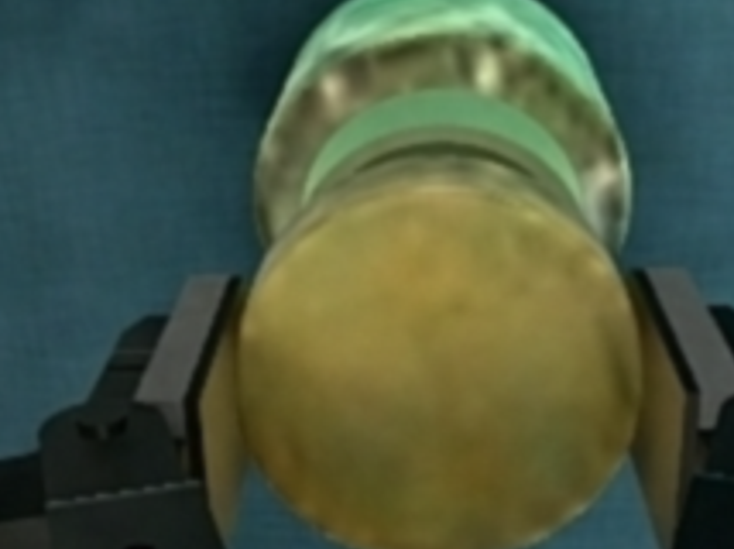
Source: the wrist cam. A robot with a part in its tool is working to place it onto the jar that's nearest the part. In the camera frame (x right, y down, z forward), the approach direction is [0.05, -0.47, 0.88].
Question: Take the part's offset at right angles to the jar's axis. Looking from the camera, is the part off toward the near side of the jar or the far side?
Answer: Near side
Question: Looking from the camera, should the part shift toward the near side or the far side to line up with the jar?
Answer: Far side
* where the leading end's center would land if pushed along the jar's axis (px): (438, 240)
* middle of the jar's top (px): (441, 262)
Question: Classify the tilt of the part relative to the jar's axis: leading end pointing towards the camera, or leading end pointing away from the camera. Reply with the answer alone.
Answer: away
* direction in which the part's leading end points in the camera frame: [0.04, -0.31, 0.95]
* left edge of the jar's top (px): (292, 260)
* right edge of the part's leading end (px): (627, 341)
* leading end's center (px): (437, 341)
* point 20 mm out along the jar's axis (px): (441, 337)
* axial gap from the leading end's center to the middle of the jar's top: 26.5 mm
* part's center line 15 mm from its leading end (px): (438, 391)
